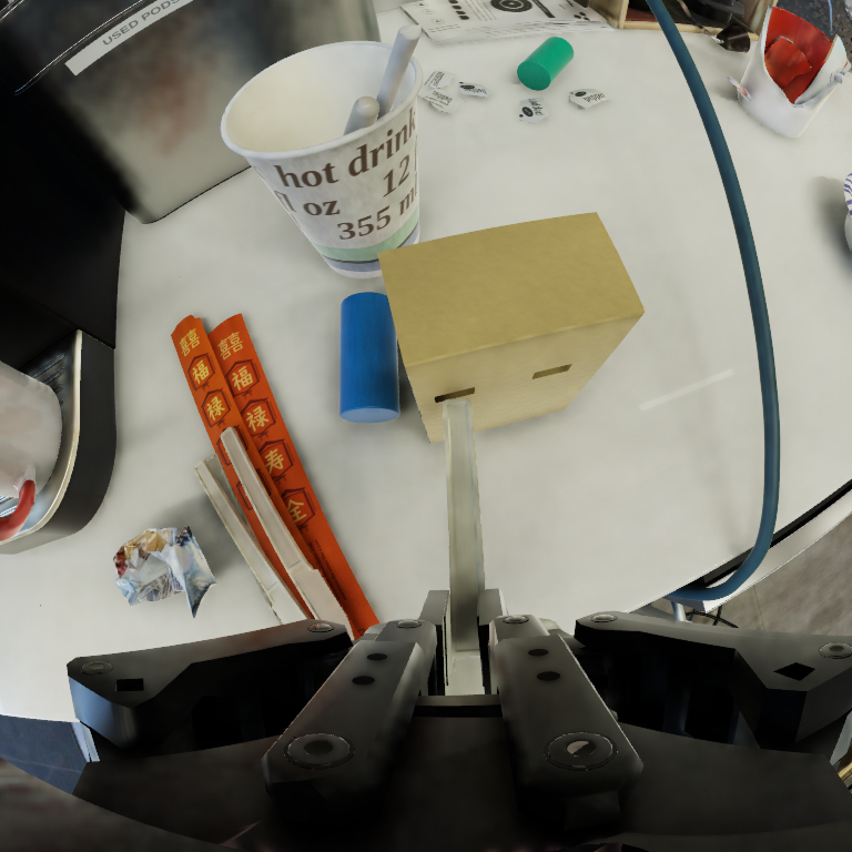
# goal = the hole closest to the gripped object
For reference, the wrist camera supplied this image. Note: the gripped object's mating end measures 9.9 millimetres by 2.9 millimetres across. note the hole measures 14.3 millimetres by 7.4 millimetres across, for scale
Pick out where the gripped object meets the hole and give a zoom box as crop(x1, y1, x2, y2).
crop(390, 340, 530, 480)
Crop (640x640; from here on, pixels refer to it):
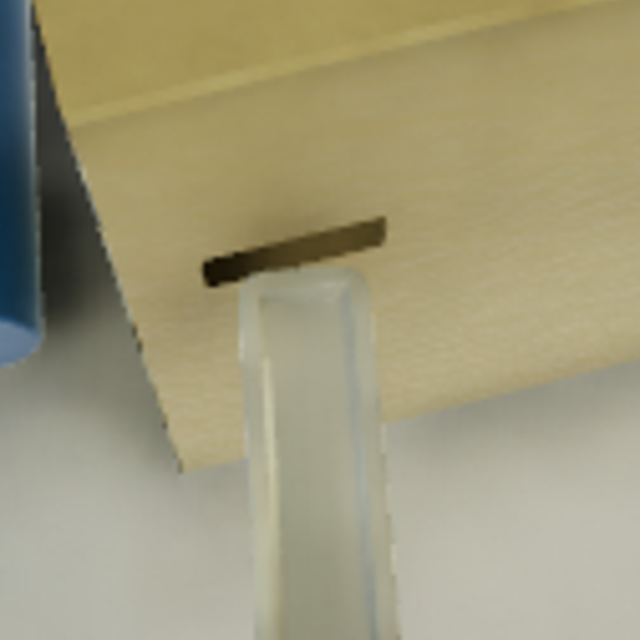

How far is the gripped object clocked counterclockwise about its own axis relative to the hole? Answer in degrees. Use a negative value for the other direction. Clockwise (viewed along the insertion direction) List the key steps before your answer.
Across its leading end, its midline runs from (237, 278) to (368, 269)
Matched to the hole, that would run from (237, 278) to (368, 270)
So it's rolled about 1° counterclockwise
Final answer: 1

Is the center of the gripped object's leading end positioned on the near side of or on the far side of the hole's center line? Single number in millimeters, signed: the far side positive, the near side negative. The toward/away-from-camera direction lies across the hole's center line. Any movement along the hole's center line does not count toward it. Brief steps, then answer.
Leading end at (302, 274), hole at (294, 253)
Gap along the axis ≈ 3.1 mm
Pushed straight in, it lands at (292, 234)
Its miss has a component of 18.7 px to the near side
Scale that way ≈ 3.93 px/mm
Offset = 18.7 / 3.93 = 4.8 mm
Final answer: -4.8

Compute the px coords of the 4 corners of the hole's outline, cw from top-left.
(199, 261), (388, 215), (384, 245), (204, 289)

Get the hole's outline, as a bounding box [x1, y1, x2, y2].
[199, 215, 388, 289]

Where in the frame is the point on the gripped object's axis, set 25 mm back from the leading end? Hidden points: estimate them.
(325, 615)
